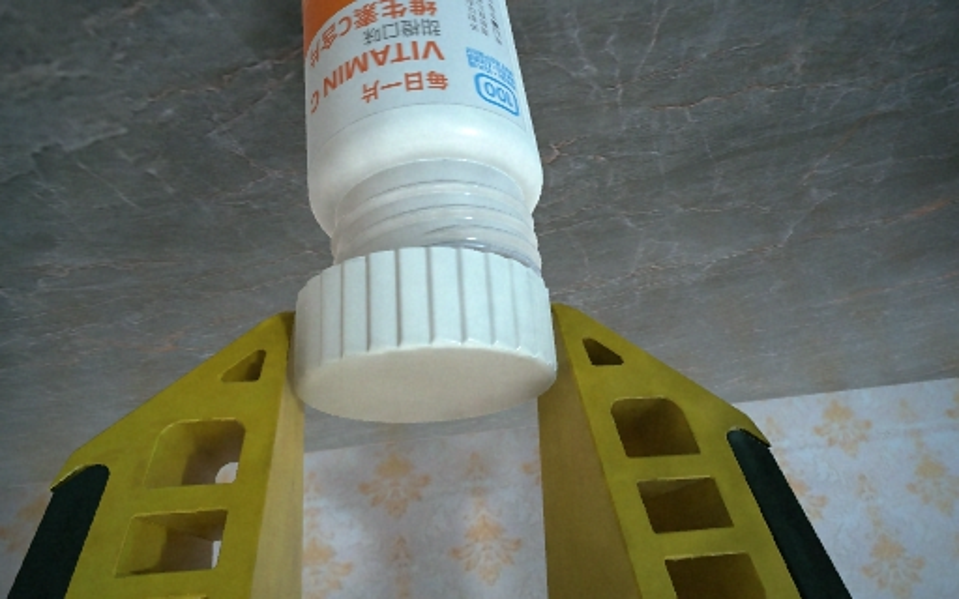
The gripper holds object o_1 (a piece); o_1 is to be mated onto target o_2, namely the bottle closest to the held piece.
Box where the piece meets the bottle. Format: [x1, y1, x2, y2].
[150, 99, 650, 599]
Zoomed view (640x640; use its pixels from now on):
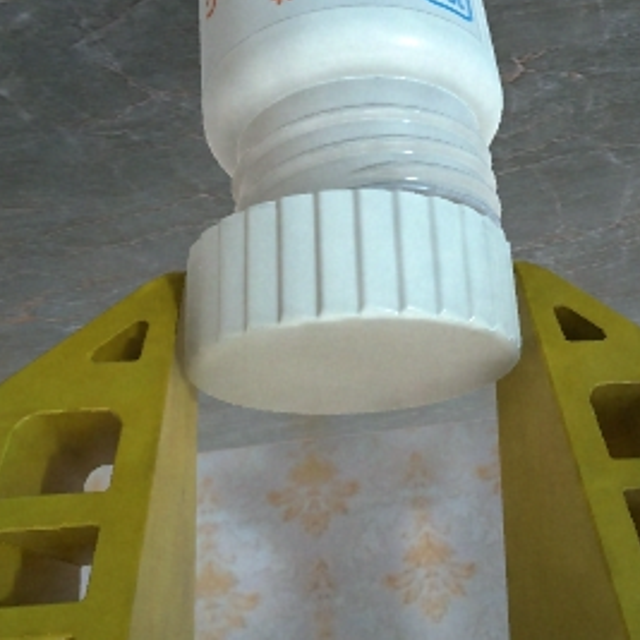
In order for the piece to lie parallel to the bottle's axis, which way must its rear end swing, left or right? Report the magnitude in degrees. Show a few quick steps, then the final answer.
Leading end at (351, 266)
10 mm back along its center line: (355, 338)
If it were straight, that would be at (359, 337)
The difference has a component of 4.8 px left
At about 7.91 px/mm, that's 4.8 / 7.91 = 0.6 mm
Its rear end leans asin(0.6 / 10) = 3° that way, so its leading end points right
Answer: right, 3°
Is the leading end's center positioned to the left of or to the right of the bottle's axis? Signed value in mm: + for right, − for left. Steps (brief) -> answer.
Leading end at (351, 266), bottle at (372, 256)
Gap along the axis ≈ 2.5 mm
Pushed straight on, it lands at (349, 248)
Its miss has a component of 21.9 px left
Scale that way ≈ 7.42 px/mm
Offset = 21.9 / 7.42 = 3.0 mm
Answer: -3.0
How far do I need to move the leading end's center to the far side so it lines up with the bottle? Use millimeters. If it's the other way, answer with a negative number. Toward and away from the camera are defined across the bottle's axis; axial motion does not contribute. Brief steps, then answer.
Leading end at (351, 266), bottle at (372, 256)
Gap along the axis ≈ 2.5 mm
Pushed straight on, it lands at (349, 248)
Its miss has a component of 10.0 px to the near side
Scale that way ≈ 3.14 px/mm
Offset = 10.0 / 3.14 = 3.2 mm
Answer: 3.2
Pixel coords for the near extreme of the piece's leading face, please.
(340, 188)
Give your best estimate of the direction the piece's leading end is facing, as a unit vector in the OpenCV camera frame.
[-0.08, -0.91, 0.41]
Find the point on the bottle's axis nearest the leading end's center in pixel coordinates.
(374, 273)
